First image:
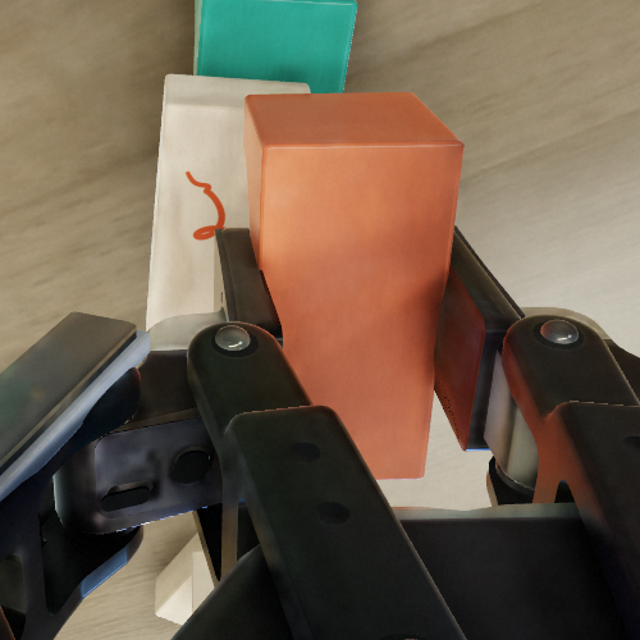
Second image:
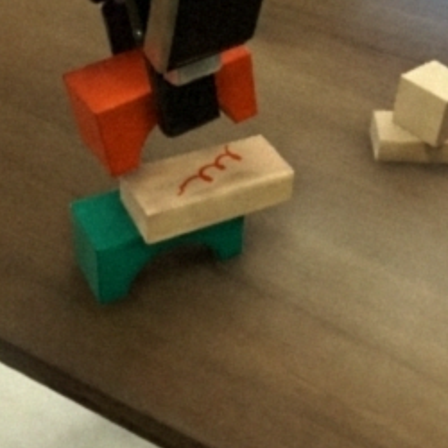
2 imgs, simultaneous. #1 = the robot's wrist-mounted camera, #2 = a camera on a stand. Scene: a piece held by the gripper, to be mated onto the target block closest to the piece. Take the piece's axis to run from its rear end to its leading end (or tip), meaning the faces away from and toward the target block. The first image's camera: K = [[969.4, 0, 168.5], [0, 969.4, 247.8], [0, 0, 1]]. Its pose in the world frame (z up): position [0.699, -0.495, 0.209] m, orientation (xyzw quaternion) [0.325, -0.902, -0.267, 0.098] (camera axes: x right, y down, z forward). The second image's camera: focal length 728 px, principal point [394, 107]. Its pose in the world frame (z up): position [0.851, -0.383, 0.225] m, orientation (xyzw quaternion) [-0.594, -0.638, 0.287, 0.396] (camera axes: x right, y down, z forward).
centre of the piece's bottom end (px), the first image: [319, 250]
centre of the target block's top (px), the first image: [224, 246]
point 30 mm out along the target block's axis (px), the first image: [233, 339]
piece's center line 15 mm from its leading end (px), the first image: [334, 285]
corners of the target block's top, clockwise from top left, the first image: [163, 102], [320, 113], [276, 366], [143, 359]
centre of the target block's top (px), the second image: [209, 170]
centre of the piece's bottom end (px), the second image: [171, 126]
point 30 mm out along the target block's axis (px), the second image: [212, 106]
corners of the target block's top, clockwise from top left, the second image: [117, 169], [261, 133], [296, 171], [146, 215]
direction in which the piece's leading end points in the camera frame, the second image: [-0.02, 0.80, 0.60]
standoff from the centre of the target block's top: 12.9 mm
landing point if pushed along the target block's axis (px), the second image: [171, 153]
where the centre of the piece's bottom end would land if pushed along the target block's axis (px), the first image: [311, 214]
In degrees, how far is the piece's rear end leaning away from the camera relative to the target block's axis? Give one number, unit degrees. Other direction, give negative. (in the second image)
-3.5
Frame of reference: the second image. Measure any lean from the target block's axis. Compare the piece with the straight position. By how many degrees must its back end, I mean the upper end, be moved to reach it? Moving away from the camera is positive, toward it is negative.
+3.5°
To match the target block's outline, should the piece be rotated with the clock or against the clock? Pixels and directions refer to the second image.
with
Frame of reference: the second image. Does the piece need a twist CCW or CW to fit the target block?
It needs a 4.5° twist CW.
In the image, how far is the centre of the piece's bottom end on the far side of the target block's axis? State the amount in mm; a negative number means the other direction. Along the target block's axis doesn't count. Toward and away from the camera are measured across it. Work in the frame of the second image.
11.2
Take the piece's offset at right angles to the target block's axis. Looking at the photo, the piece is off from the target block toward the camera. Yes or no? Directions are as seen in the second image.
No
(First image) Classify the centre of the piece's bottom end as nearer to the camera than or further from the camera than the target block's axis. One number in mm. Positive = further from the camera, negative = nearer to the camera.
-4.0
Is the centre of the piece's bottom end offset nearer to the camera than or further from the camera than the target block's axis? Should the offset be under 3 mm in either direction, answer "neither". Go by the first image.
nearer
